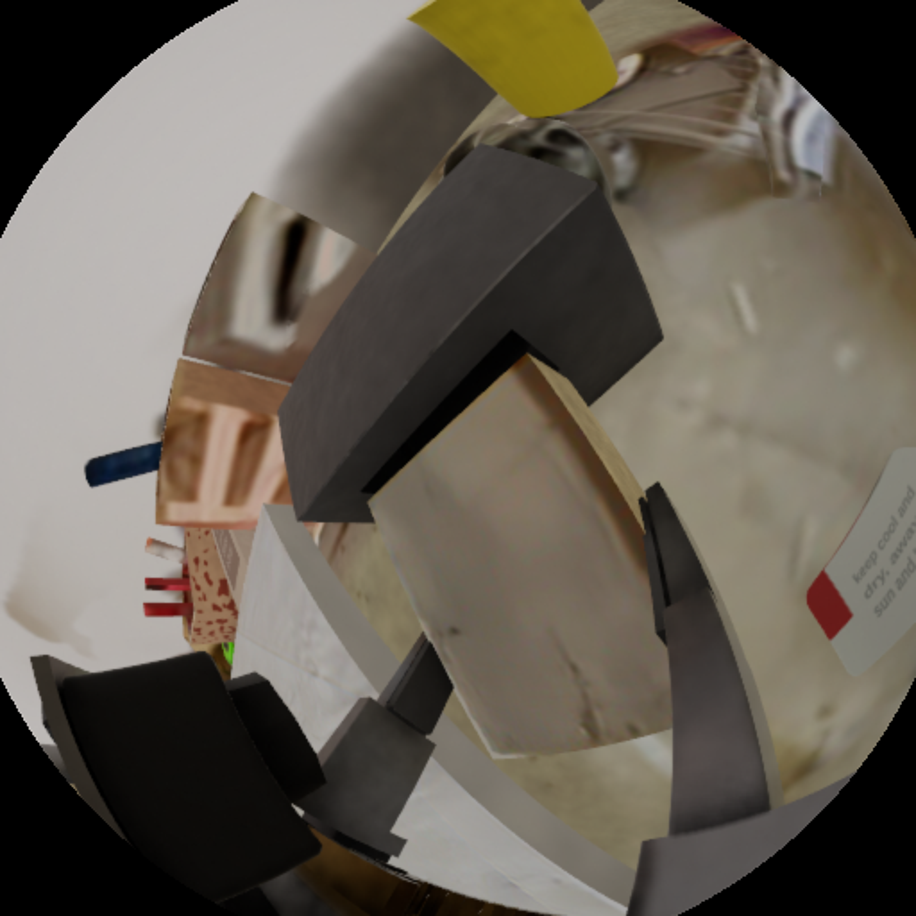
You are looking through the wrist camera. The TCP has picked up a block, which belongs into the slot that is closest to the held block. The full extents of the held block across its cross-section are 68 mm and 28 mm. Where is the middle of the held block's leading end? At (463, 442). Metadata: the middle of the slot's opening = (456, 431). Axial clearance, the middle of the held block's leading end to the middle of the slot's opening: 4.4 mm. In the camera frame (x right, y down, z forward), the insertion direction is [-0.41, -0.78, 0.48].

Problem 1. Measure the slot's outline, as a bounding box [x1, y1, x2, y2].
[359, 328, 560, 497]
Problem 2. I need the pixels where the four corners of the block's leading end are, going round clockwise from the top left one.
(367, 501), (526, 352), (568, 379), (425, 497)
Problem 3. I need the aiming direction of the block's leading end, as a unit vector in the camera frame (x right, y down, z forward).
[-0.43, -0.83, 0.36]
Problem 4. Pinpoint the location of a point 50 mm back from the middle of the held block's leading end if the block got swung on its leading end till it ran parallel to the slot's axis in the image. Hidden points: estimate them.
(547, 595)
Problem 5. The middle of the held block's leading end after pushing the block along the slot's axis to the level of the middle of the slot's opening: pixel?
(457, 431)
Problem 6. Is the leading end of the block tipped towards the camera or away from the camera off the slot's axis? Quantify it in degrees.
Towards, 7°
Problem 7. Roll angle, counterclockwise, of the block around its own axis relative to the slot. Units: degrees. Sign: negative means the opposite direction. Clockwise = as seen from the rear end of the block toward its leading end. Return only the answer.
+2
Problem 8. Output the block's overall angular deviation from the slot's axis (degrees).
7°
